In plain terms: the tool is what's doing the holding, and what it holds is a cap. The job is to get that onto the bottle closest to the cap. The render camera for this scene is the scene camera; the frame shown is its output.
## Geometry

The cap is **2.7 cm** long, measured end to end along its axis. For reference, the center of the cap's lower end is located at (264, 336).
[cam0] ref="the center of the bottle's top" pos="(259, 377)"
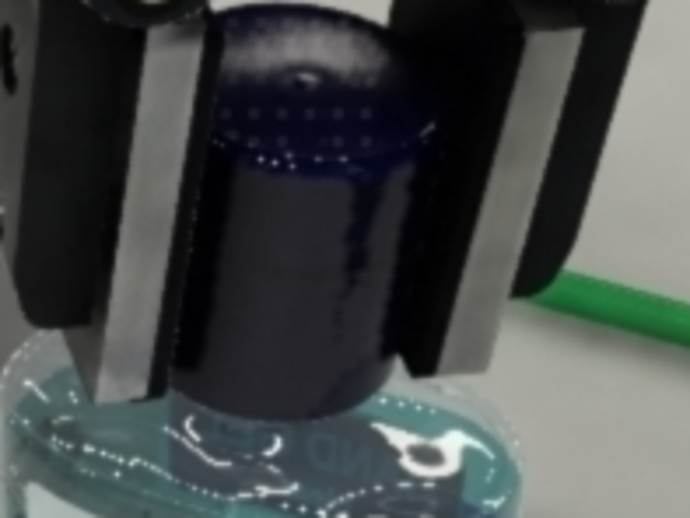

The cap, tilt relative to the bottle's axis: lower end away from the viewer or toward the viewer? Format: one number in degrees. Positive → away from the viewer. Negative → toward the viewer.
3.3
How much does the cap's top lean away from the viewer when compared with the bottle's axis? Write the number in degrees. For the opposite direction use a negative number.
-3.3
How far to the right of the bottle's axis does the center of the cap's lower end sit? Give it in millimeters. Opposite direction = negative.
0.2
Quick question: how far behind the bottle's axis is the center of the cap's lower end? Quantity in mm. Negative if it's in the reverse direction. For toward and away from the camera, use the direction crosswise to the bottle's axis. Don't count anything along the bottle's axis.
-0.2
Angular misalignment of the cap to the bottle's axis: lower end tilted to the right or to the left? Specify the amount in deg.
5.1 deg left
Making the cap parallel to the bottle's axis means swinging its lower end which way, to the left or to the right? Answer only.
right
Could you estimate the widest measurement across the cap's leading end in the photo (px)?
270
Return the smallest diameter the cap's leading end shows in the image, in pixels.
168
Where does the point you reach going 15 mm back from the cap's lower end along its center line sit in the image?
(286, 196)
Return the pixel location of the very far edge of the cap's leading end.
(268, 254)
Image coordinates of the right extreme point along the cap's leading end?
(397, 352)
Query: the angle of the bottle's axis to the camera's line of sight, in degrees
54.0
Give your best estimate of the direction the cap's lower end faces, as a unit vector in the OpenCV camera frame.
[-0.11, 0.67, 0.73]
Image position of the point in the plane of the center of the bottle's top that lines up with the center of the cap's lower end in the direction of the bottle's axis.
(261, 378)
